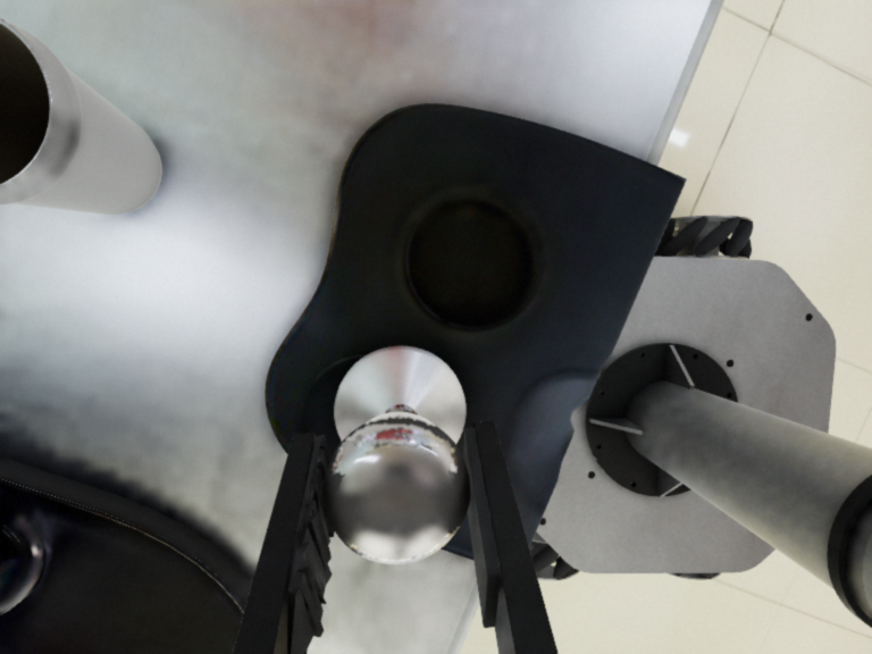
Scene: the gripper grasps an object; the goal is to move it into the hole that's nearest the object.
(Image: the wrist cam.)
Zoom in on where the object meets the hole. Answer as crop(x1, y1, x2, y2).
crop(220, 160, 560, 500)
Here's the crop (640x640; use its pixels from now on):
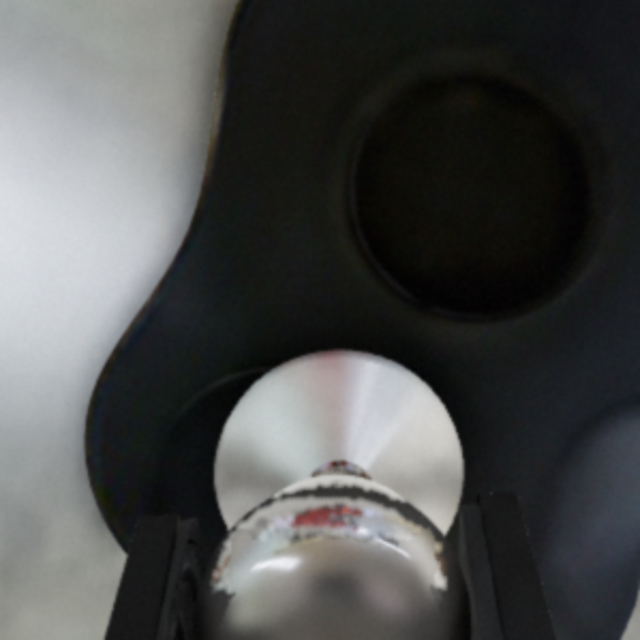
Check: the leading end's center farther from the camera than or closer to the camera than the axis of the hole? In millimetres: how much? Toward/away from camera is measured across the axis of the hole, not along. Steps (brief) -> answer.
Leading end at [340, 468], hole at [279, 498]
Gap along the axis ≈ 11.2 mm
Pushed straight in, it lands at [341, 457]
Its miss has a component of 50.5 px closer to the camera
Scale that way ≈ 3.92 px/mm
Offset = 50.5 / 3.92 = 12.9 mm
Answer: Closer, 12.9 mm
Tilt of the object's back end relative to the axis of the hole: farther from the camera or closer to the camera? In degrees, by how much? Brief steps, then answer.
If it were straight, the object would be seen about 14° from end-on
It's seen about 18° from end-on
Its back end leans 18 - 14 = 4° farther from the camera, so its leading end points closer to the camera
Answer: Farther, 4°
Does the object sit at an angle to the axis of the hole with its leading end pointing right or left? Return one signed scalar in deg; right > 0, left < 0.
-1
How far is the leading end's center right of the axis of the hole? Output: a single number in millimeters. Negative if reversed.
13.4
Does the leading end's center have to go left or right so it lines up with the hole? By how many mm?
Left, 13.4 mm
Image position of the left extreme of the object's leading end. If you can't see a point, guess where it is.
[219, 447]
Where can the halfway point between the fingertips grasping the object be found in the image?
[335, 565]
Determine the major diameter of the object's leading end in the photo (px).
243 px
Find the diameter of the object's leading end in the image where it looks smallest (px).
232 px
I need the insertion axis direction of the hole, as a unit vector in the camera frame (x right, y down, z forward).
[-0.06, -0.08, 1.00]
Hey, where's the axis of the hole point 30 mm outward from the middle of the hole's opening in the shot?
[267, 537]
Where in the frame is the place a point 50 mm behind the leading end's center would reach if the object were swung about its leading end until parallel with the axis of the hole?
[336, 537]
